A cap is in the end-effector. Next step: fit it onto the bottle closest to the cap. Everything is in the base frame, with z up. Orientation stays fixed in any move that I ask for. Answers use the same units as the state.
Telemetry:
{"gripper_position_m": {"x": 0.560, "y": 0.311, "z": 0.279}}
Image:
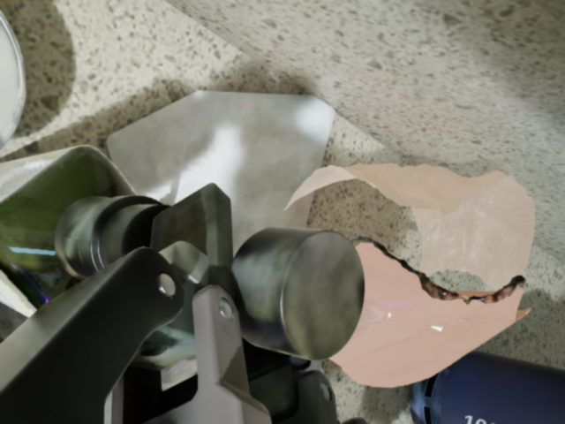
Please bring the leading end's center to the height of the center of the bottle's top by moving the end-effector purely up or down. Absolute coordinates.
{"x": 0.560, "y": 0.311, "z": 0.245}

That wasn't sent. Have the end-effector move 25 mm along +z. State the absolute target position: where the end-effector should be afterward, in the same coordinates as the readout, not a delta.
{"x": 0.560, "y": 0.311, "z": 0.304}
